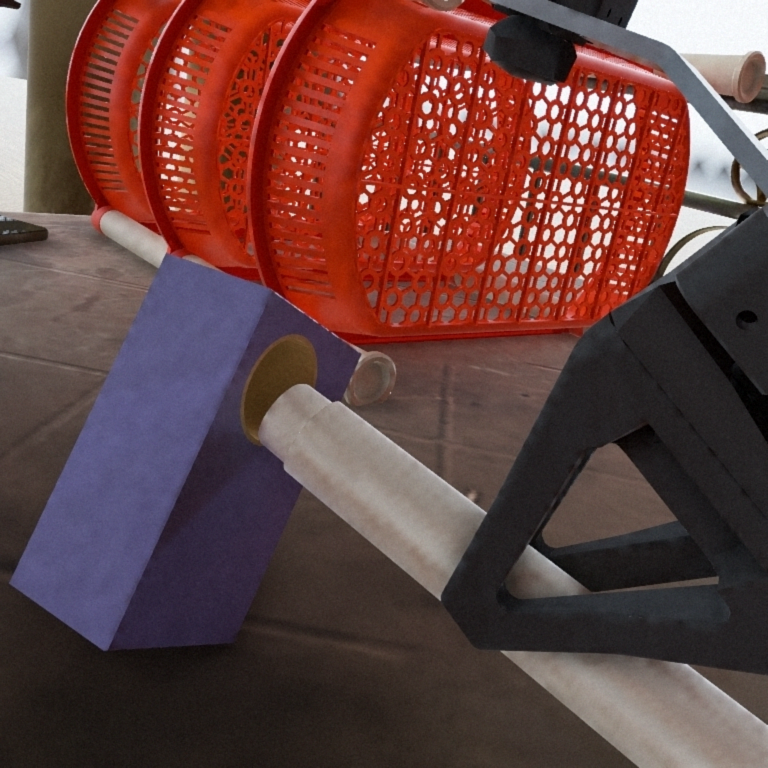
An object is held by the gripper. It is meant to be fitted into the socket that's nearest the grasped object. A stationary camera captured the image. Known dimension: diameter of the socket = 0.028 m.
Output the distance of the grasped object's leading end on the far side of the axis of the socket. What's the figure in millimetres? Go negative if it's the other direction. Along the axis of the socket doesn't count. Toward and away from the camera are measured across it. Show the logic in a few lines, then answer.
Leading end at [282, 412], socket at [280, 390]
Gap along the axis ≈ 4.3 mm
Pushed straight in, it lands at [270, 406]
Its miss has a component of 3.7 px closer to the camera
Scale that way ≈ 2.18 px/mm
Offset = 3.7 / 2.18 = 1.7 mm
=> -1.7
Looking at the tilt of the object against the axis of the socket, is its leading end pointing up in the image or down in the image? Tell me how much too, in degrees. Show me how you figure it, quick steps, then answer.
Leading end at [282, 412]
50 mm back along its center line: [437, 535]
If it were straight, that would be at [453, 486]
The difference has a component of 53.3 px down in the image
At about 4.33 px/mm, that's 53.3 / 4.33 = 12.3 mm
Its back end leans asin(12.3 / 50) = 14° that way, so its leading end points up in the image
=> Up, 14 degrees
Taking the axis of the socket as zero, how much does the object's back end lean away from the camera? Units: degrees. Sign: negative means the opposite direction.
+12
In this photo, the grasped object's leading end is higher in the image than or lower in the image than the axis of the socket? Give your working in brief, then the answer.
Leading end at [282, 412], socket at [280, 390]
Gap along the axis ≈ 4.3 mm
Pushed straight in, it lands at [270, 406]
Its miss has a component of 19.0 px down in the image
Scale that way ≈ 3.87 px/mm
Offset = 19.0 / 3.87 = 4.9 mm
=> Lower
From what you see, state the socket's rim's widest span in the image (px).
108 px
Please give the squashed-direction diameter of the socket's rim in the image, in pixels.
61 px
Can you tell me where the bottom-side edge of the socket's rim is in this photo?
[259, 440]
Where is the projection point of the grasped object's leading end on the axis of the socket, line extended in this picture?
[293, 396]
